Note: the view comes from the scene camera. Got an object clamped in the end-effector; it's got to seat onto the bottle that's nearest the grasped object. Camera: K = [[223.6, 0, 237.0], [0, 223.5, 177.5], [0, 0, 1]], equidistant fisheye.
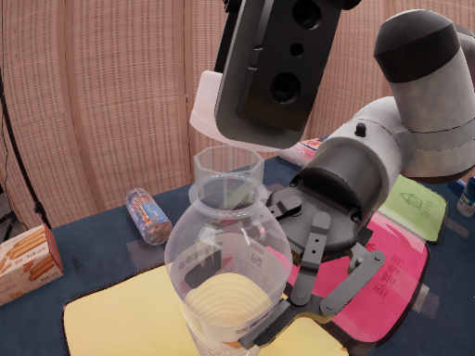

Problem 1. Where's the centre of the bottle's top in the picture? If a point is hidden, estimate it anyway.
[228, 157]
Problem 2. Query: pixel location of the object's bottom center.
[236, 131]
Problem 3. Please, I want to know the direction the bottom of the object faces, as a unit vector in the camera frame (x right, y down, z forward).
[-0.28, 0.85, 0.44]
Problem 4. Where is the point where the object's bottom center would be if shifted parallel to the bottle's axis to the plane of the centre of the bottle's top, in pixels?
[235, 162]
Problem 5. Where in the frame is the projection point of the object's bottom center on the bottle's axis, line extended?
[229, 127]
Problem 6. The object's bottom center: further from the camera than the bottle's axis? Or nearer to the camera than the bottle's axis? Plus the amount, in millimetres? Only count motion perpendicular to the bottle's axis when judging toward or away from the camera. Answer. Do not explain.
nearer, 3.7 mm
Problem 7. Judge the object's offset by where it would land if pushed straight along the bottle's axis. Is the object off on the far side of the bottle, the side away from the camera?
No
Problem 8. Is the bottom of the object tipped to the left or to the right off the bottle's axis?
left
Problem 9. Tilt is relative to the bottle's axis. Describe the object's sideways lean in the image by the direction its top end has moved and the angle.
Right, 14°
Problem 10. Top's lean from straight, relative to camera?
2° away from the camera.
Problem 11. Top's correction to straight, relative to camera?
2° toward the camera.
